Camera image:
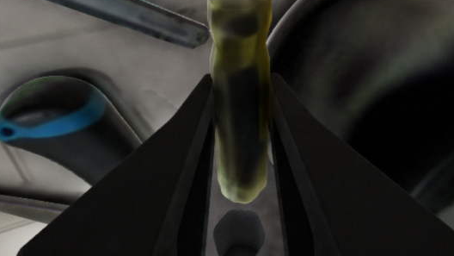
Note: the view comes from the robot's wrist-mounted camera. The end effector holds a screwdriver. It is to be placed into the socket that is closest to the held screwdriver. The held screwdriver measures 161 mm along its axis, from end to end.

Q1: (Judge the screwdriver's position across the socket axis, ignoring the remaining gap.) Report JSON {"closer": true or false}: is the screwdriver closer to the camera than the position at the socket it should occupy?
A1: {"closer": false}

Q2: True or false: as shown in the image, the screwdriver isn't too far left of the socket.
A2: True

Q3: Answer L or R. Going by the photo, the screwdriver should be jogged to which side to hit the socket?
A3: L

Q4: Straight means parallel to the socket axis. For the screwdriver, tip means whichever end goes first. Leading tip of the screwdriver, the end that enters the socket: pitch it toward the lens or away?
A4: Away
